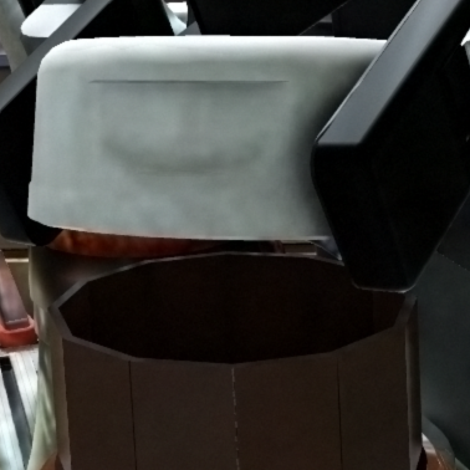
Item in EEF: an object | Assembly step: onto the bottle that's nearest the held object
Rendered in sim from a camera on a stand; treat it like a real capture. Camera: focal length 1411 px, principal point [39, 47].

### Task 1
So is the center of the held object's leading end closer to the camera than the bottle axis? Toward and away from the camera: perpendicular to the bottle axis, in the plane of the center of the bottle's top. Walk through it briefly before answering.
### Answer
Lower end at [226, 219], bottle at [229, 301]
Gap along the axis ≈ 8.9 mm
Pushed straight on, it lands at [230, 282]
Its miss has a component of 19.0 px farther from the camera
Scale that way ≈ 2.28 px/mm
Offset = 19.0 / 2.28 = 8.3 mm
Answer: No
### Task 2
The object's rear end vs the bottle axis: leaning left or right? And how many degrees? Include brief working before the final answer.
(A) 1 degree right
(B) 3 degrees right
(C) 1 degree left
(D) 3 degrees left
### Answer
Lower end at [226, 219]
20 mm back along its center line: [227, 72]
If it were straight, that would be at [218, 73]
The difference has a component of 9.1 px right
At about 7.46 px/mm, that's 9.1 / 7.46 = 1.2 mm
Its rear end leans asin(1.2 / 20) = 3° that way, so its lower end points left
Answer: B
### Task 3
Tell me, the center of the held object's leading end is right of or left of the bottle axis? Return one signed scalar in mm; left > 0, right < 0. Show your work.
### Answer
Lower end at [226, 219], bottle at [229, 301]
Gap along the axis ≈ 8.9 mm
Pushed straight on, it lands at [230, 282]
Its miss has a component of 2.5 px right
Scale that way ≈ 7.54 px/mm
Offset = 2.5 / 7.54 = 0.3 mm
Answer: -0.3
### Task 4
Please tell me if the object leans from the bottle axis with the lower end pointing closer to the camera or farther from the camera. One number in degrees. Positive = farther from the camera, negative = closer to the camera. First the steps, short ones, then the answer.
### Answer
If it were straight, the object would be seen about 75° from end-on
It's seen about 85° from end-on
Its rear end leans 85 - 75 = 10° farther from the camera, so its lower end points closer to the camera
Answer: -10
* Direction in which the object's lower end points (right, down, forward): [-0.01, 1.00, -0.03]
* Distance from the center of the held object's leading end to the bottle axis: 8.3 mm
